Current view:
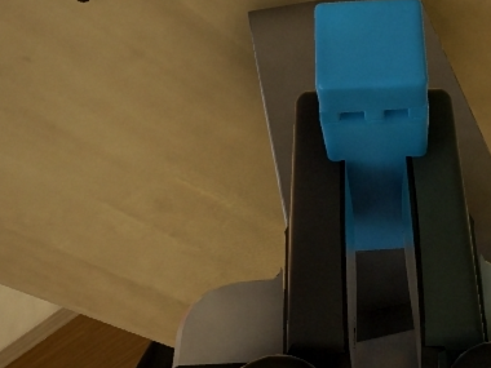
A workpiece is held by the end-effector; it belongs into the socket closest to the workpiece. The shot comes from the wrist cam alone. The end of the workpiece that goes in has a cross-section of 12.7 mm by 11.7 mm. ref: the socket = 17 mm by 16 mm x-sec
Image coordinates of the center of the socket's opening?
[386, 289]
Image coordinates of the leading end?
[382, 219]
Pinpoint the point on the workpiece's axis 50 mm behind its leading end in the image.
[375, 89]
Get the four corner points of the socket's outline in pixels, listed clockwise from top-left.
[327, 260], [423, 239], [450, 321], [346, 345]
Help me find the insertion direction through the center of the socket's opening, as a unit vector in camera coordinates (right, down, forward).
[0.03, 0.73, 0.68]
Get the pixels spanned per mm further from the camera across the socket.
5.3
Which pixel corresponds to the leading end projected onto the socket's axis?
[386, 278]
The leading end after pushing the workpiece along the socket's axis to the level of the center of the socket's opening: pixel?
[383, 230]
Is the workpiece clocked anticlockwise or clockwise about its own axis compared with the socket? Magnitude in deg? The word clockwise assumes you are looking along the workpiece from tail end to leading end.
Clockwise, 10.5°
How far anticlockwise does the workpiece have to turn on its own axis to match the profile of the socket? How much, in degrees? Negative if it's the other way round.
10.5
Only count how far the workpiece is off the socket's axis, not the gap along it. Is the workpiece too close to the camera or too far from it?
Too far
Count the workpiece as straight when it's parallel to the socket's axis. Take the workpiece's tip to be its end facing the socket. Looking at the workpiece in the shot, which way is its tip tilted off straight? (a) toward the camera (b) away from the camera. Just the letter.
b
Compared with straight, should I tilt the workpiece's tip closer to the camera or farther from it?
Closer to the camera.
